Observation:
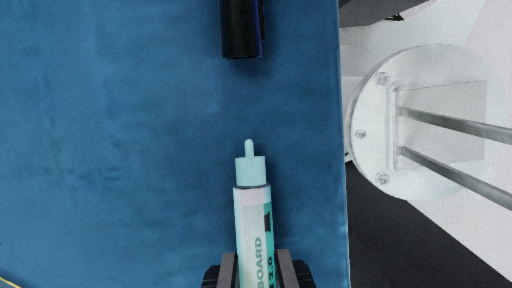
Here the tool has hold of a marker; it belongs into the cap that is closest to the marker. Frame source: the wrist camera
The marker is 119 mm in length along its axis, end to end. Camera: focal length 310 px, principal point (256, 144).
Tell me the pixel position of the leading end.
(248, 139)

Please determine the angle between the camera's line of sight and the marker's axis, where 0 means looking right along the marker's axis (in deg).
90 degrees

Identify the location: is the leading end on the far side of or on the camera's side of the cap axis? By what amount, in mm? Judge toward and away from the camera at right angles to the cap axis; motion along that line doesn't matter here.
Hard to tell from this view: somewhere between 7 mm to the camera's side and 22 mm to the far side. A closer look or another angle would help.

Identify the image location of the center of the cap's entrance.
(241, 57)

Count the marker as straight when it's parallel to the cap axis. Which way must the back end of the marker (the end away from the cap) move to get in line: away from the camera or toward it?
Away from the camera

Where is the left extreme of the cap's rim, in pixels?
(224, 58)

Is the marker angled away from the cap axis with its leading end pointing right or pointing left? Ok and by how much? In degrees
0 degrees

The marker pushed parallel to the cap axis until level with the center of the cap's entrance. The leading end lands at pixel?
(242, 57)

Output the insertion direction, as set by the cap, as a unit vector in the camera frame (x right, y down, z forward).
[-0.07, -0.97, -0.22]

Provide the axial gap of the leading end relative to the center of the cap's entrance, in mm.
34 mm

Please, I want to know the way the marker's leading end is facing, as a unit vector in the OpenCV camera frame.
[-0.06, -1.00, -0.01]

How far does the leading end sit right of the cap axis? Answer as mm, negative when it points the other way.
0
